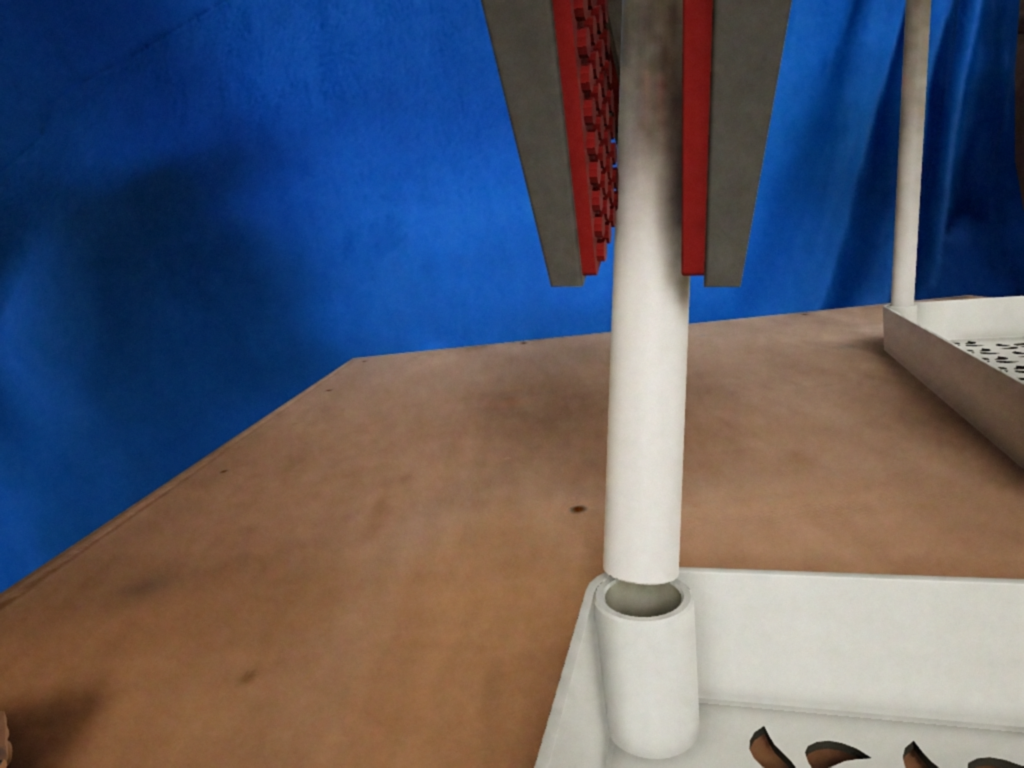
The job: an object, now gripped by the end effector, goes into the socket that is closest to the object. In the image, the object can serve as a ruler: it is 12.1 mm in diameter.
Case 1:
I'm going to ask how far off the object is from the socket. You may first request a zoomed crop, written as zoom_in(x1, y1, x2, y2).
zoom_in(440, 280, 830, 670)
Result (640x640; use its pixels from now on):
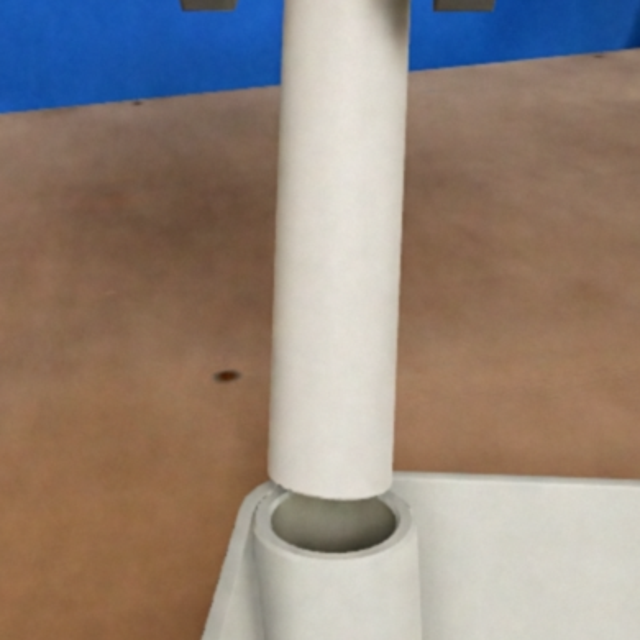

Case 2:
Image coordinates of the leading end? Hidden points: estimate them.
(328, 479)

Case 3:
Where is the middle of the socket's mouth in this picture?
(332, 516)

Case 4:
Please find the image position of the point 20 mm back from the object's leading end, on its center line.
(336, 280)

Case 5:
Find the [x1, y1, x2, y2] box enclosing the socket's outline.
[271, 485, 395, 551]

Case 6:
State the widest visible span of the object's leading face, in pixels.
124

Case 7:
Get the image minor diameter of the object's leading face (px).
39

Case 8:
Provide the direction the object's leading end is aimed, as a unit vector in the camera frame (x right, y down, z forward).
[-0.03, 1.00, 0.04]

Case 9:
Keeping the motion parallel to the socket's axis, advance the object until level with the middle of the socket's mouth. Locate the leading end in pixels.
(331, 513)

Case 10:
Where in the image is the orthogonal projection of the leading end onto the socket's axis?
(330, 481)

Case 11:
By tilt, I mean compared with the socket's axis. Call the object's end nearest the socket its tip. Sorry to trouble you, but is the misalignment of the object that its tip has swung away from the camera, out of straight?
No

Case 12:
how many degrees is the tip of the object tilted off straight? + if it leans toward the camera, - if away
+11°

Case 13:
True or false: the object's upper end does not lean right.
false
